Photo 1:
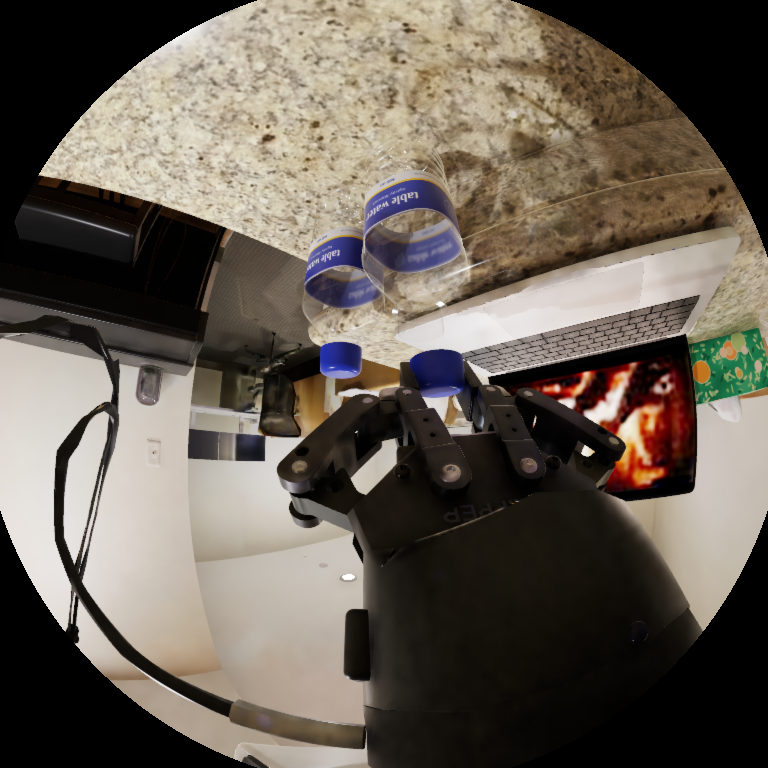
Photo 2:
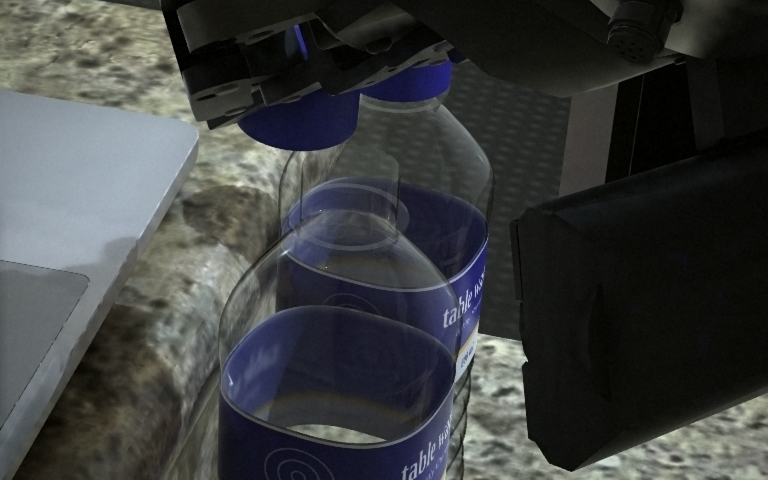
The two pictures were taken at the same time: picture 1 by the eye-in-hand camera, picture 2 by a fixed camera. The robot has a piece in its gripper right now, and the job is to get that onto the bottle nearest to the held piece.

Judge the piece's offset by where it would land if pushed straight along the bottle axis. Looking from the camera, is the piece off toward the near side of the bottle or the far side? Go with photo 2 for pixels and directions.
Far side
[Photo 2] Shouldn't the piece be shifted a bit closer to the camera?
Yes
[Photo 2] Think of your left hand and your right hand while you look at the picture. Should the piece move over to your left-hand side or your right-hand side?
It should move over to the right-hand side.
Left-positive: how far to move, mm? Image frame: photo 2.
-14.8 mm
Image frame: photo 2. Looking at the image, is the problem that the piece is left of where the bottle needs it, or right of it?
It's left of it.
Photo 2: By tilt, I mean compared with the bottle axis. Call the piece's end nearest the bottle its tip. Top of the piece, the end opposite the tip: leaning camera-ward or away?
Camera-ward
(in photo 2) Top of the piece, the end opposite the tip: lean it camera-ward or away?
Away
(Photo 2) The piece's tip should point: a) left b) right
b
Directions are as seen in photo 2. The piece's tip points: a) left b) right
a
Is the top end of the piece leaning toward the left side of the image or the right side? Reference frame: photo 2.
Right side
